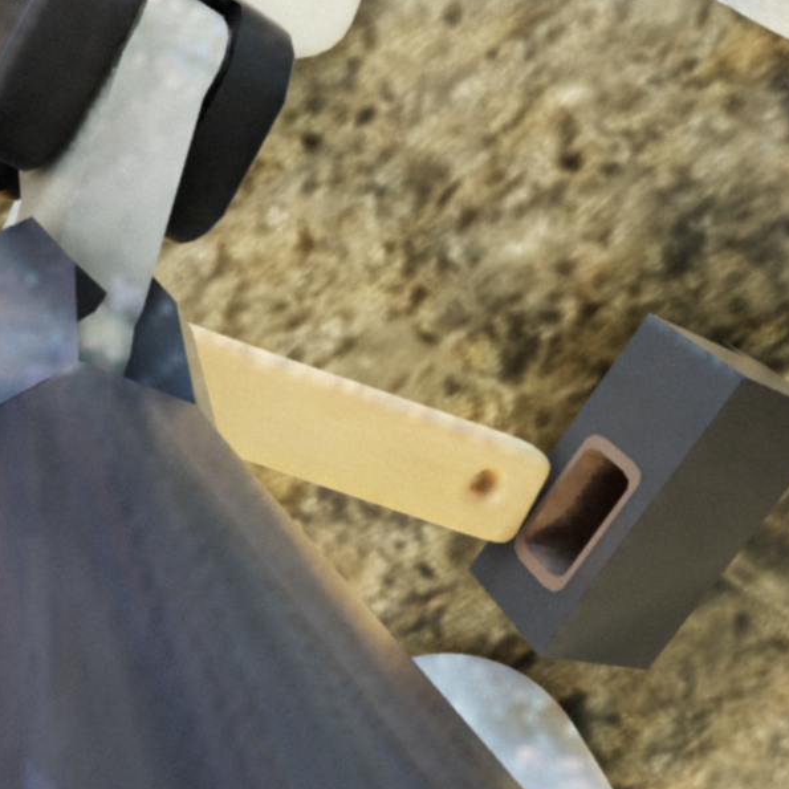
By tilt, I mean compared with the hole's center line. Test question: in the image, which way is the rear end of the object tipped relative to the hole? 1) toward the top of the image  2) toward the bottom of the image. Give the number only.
1
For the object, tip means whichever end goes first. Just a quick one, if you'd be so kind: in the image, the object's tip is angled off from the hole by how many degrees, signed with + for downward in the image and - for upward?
+3.2°
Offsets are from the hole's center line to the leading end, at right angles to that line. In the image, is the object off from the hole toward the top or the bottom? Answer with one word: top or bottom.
top
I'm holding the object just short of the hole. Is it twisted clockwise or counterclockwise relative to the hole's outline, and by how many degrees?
Counterclockwise, 7.5 degrees.
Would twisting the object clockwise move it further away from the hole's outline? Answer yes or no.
No
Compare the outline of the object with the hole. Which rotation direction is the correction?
Clockwise
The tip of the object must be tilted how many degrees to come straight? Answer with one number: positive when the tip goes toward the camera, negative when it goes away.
-5.7°
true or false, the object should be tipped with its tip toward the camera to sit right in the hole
false
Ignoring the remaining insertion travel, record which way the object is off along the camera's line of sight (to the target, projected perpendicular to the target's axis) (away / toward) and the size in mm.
Away, 12.7 mm
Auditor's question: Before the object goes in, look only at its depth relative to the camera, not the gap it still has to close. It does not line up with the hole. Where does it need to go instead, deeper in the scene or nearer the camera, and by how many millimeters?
Nearer the camera, 12.7 mm
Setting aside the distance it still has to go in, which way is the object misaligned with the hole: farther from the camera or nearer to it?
Farther
